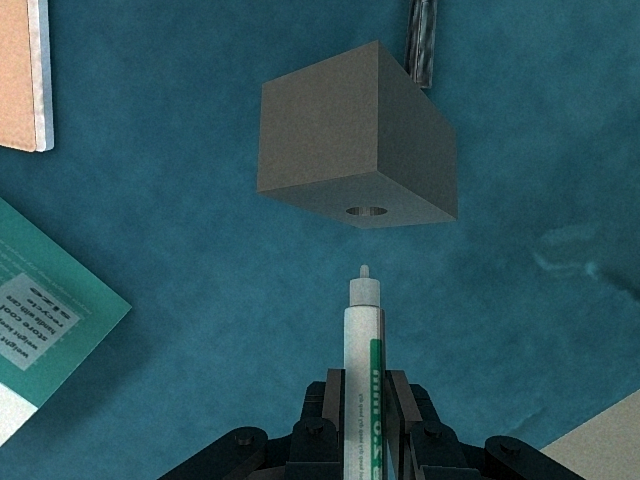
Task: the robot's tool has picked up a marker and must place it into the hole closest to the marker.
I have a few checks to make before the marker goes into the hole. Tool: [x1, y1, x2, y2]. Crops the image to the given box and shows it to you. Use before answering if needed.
[240, 160, 510, 430]
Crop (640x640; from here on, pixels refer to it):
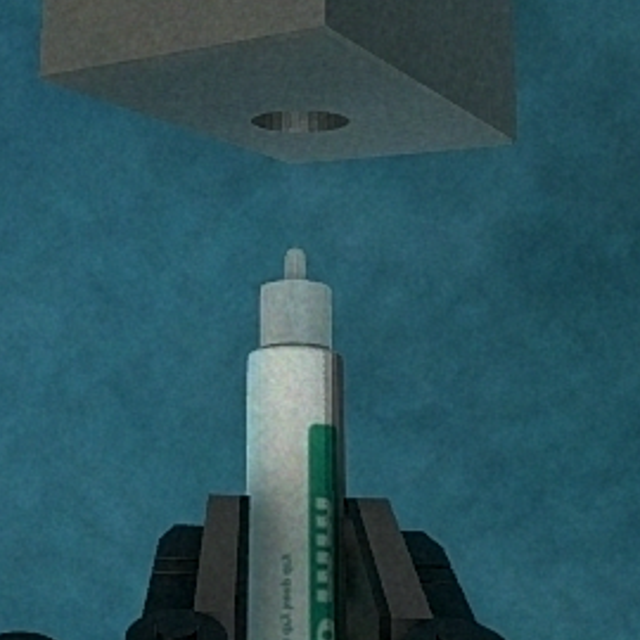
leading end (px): [295, 248]
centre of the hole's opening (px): [300, 121]
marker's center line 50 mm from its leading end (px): [296, 547]
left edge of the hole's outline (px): [251, 121]
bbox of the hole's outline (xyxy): [251, 110, 349, 132]
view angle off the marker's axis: 73°
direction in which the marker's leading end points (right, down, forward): [0.03, -0.94, 0.35]
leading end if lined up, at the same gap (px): [298, 245]
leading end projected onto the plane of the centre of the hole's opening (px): [296, 127]
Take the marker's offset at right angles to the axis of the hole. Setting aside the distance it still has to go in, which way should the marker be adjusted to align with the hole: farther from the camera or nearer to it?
Nearer
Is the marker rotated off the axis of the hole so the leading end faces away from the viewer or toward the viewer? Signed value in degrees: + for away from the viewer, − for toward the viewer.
12
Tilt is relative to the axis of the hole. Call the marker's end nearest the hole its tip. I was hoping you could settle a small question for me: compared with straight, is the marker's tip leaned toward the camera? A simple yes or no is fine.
No
